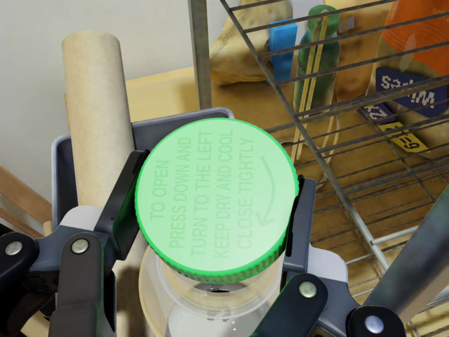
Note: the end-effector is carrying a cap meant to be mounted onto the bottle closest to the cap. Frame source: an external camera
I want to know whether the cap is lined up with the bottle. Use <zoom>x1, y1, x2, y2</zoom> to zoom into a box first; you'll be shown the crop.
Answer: <zoom>90, 80, 340, 330</zoom>
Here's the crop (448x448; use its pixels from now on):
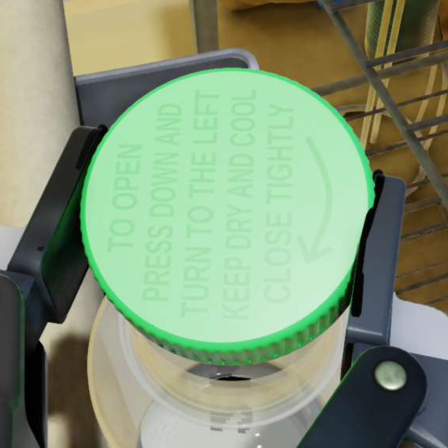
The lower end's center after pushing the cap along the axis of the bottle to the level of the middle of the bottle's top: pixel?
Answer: (234, 254)
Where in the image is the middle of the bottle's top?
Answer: (233, 277)
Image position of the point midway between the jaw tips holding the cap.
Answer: (245, 166)
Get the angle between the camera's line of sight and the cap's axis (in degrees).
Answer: 17 degrees
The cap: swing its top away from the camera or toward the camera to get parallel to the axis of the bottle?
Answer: Away
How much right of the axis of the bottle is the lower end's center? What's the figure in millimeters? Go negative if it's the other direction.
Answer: 0.3
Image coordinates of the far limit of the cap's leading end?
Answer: (225, 96)
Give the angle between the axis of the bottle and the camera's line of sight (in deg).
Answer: 28 degrees
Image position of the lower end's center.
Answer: (233, 222)
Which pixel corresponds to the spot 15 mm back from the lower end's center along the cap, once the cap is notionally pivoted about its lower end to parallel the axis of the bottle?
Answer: (232, 181)
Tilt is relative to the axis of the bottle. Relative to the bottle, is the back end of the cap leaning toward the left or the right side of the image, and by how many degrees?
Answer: Toward the left side, 5 degrees
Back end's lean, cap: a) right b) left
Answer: b
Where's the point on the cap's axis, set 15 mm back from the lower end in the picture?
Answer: (225, 200)
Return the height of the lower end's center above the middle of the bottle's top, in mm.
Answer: 14.0 mm
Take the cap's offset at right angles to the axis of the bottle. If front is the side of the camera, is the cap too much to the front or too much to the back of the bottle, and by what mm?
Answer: Too much to the back, 5.8 mm.
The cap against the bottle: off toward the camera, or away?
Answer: away
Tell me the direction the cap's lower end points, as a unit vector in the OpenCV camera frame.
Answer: [0.09, 0.36, 0.93]
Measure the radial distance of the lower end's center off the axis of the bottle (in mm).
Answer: 5.8 mm
